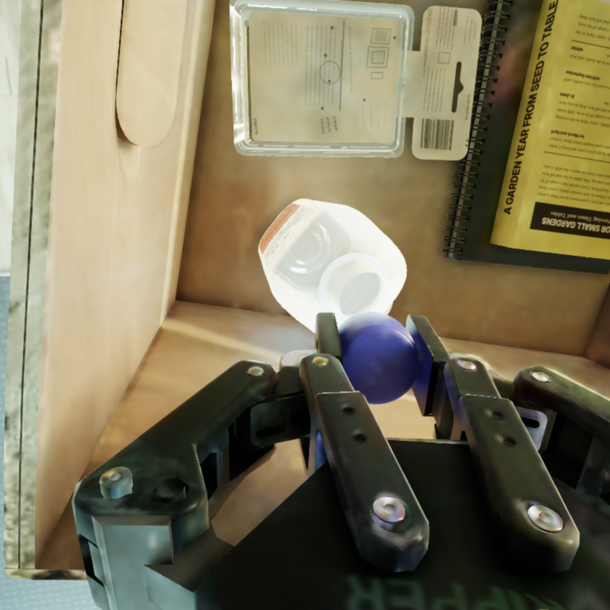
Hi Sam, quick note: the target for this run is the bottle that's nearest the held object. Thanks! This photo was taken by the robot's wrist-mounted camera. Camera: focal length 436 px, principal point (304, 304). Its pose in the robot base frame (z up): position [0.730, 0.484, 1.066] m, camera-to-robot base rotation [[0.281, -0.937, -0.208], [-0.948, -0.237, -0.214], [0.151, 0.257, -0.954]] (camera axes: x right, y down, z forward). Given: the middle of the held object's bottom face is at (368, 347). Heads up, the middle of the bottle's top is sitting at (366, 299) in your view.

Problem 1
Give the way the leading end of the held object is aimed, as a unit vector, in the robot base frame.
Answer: [0.00, -0.15, -0.99]

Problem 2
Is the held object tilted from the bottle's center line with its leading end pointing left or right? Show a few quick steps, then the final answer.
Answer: Leading end at (368, 347)
20 mm back along its center line: (377, 365)
If it were straight, that would be at (385, 367)
The difference has a component of 8.4 px left
At about 2.82 px/mm, that's 8.4 / 2.82 = 3.0 mm
Its rear end leans asin(3.0 / 20) = 9° that way, so its leading end points right
So: Right

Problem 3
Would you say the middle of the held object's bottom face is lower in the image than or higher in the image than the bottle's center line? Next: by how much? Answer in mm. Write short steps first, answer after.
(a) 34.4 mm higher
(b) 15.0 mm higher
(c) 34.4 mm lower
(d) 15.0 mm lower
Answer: Leading end at (368, 347), bottle at (366, 299)
Gap along the axis ≈ 14.8 mm
Pushed straight on, it lands at (358, 334)
Its miss has a component of 34.6 px down in the image
Scale that way ≈ 2.31 px/mm
Offset = 34.6 / 2.31 = 15.0 mm
So: d

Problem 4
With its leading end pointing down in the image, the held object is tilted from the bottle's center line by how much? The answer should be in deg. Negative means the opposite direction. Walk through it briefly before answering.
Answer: Leading end at (368, 347)
20 mm back along its center line: (377, 365)
If it were straight, that would be at (385, 367)
The difference has a component of 2.4 px up in the image
At about 2.72 px/mm, that's 2.4 / 2.72 = 0.9 mm
Its rear end leans asin(0.9 / 20) = 3° that way, so its leading end points down in the image
So: +3

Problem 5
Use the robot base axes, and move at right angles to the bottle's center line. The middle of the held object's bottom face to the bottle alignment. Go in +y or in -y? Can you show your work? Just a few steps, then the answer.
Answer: Move right ≈ 2.9 mm, along [0.28, -0.96, 0.00]
Move down in the image ≈ -15.0 mm, along [-0.96, -0.28, 0.00]
y: 2.9 × -0.96 + -15.0 × -0.28 = 1.4 mm
So: +y

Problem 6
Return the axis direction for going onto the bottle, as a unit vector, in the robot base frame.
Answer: [0.00, 0.00, -1.00]

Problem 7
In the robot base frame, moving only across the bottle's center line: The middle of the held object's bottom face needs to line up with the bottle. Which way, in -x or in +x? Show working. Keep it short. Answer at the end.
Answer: Move right ≈ 2.9 mm, along [0.28, -0.96, 0.00]
Move down in the image ≈ -15.0 mm, along [-0.96, -0.28, 0.00]
x: 2.9 × 0.28 + -15.0 × -0.96 = 15.2 mm
So: +x

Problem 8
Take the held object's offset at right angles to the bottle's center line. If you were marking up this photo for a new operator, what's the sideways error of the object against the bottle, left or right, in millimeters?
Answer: Left, 2.9 mm

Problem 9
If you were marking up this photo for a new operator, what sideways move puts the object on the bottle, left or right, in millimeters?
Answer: Right, 2.9 mm
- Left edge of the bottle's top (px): (339, 301)
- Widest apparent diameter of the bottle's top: 57 px
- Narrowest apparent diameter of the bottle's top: 52 px
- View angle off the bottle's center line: 22 degrees
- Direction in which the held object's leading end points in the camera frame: [0.00, -0.22, 0.98]
